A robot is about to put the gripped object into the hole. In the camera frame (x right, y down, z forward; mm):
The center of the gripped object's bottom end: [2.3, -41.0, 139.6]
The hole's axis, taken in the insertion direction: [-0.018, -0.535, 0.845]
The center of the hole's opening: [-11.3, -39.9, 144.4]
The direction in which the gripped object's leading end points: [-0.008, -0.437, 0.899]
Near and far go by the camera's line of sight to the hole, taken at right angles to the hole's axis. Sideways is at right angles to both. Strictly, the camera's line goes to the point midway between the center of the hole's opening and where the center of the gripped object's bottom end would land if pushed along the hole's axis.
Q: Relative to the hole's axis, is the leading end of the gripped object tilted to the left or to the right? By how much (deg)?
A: Right, 0.8°
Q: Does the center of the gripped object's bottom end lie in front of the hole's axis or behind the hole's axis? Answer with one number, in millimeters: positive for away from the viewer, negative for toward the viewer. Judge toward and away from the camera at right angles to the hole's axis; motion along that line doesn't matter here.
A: -4.2
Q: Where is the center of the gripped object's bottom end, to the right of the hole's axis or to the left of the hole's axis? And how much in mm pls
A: Right, 13.4 mm
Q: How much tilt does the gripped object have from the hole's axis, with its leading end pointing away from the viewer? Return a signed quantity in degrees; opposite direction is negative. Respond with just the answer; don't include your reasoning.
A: 6.4
